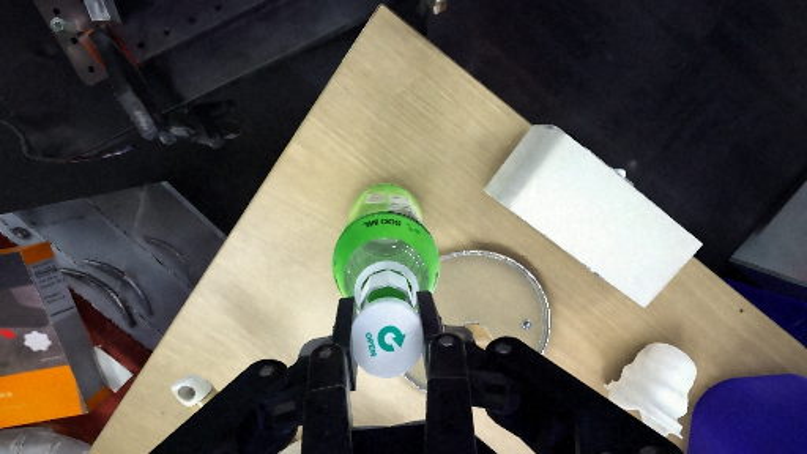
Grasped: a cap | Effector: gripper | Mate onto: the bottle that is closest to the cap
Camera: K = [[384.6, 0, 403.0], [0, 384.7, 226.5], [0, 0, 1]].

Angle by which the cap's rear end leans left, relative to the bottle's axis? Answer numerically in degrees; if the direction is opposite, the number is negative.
1
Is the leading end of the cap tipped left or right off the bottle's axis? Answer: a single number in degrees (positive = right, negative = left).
1
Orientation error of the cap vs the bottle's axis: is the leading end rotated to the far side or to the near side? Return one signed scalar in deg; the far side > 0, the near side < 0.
20
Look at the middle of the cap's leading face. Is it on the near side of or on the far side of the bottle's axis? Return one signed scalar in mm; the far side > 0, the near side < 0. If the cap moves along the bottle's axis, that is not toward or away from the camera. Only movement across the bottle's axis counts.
6.9
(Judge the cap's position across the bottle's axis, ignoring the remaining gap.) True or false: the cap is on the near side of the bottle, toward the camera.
False
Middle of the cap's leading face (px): (388, 331)
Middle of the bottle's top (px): (387, 307)
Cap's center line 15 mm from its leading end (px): (387, 336)
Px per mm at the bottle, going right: 2.2
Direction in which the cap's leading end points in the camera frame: [-0.02, 0.12, 0.99]
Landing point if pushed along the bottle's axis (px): (388, 321)
